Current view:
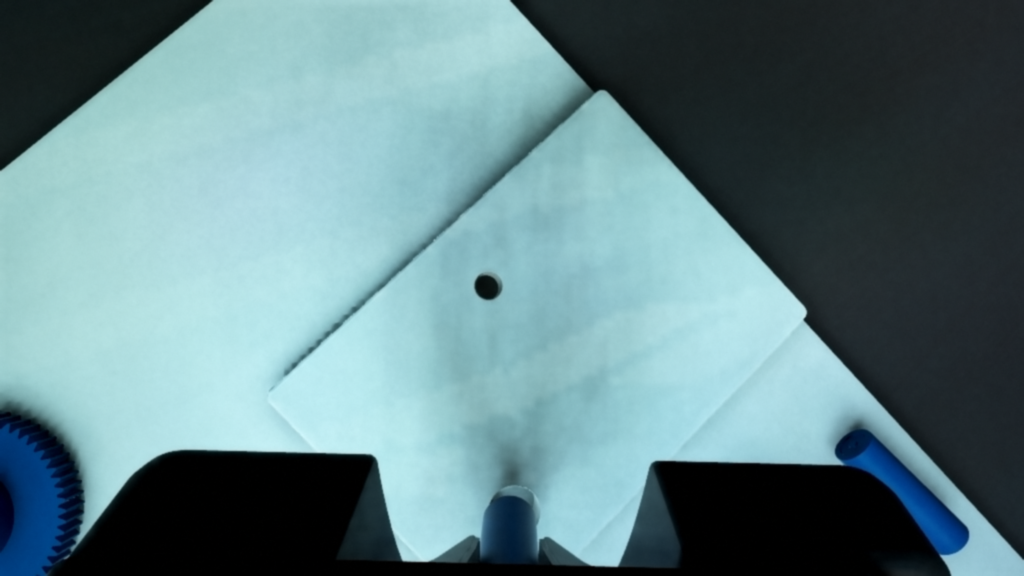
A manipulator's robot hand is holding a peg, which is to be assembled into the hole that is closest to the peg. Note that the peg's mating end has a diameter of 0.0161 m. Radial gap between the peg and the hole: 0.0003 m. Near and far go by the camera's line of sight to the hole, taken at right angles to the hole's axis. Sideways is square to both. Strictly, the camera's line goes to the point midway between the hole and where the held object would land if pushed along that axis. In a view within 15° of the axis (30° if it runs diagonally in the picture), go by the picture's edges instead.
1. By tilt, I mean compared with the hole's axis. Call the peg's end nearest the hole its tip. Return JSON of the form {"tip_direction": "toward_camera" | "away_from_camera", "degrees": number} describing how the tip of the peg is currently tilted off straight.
{"tip_direction": "toward_camera", "degrees": 3}

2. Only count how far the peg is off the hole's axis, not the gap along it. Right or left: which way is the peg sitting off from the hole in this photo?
left

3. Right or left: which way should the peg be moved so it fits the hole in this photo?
right

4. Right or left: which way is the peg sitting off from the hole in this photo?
left

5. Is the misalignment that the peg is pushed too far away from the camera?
No

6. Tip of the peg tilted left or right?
Right
